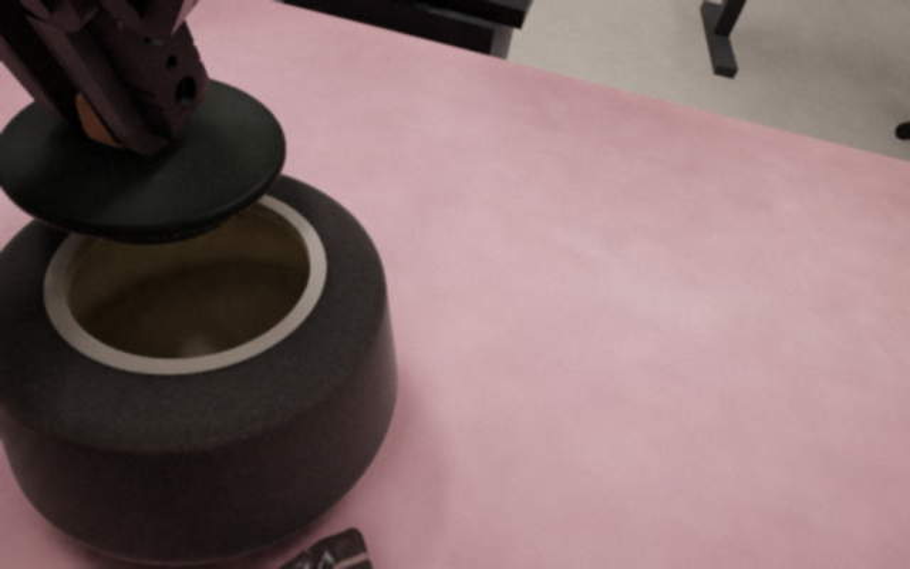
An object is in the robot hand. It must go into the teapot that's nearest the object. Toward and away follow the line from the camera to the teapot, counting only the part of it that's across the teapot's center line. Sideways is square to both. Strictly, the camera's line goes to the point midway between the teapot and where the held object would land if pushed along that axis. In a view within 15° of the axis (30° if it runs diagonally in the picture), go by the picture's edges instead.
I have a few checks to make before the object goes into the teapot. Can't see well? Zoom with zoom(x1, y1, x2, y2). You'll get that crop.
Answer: zoom(0, 10, 450, 460)
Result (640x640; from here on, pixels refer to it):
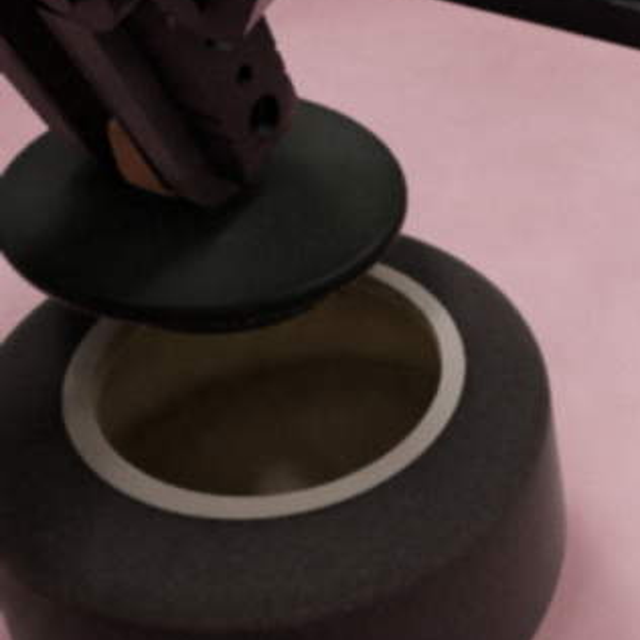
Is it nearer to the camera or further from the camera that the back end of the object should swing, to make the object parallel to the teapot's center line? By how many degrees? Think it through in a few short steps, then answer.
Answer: Bottom at (228, 249)
10 mm back along its center line: (216, 201)
If it were straight, that would be at (216, 201)
The difference has a component of 0.5 px nearer to the camera
At about 3.68 px/mm, that's 0.5 / 3.68 = 0.1 mm
Its back end leans asin(0.1 / 10) = 1° that way, so its bottom points further from the camera
Answer: 1° further
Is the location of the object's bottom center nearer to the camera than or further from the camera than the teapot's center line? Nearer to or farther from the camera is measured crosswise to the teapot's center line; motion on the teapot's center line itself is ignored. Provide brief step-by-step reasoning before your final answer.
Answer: Bottom at (228, 249), teapot at (276, 363)
Gap along the axis ≈ 2.4 mm
Pushed straight in, it lands at (230, 260)
Its miss has a component of 109.1 px further from the camera
Scale that way ≈ 4.08 px/mm
Offset = 109.1 / 4.08 = 26.7 mm
Answer: further
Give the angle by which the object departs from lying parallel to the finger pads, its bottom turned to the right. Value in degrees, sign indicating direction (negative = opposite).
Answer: 1
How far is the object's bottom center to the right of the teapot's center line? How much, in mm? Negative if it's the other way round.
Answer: -3.1
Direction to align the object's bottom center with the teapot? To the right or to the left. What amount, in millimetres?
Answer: 3.1 mm right
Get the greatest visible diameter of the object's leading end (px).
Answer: 271
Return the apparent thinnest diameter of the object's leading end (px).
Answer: 157
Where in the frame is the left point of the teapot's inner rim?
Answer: (89, 398)
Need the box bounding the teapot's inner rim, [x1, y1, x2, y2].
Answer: [91, 260, 442, 496]
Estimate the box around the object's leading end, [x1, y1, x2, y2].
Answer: [87, 177, 357, 336]
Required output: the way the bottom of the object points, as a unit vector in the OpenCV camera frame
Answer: [-0.17, 0.66, 0.73]
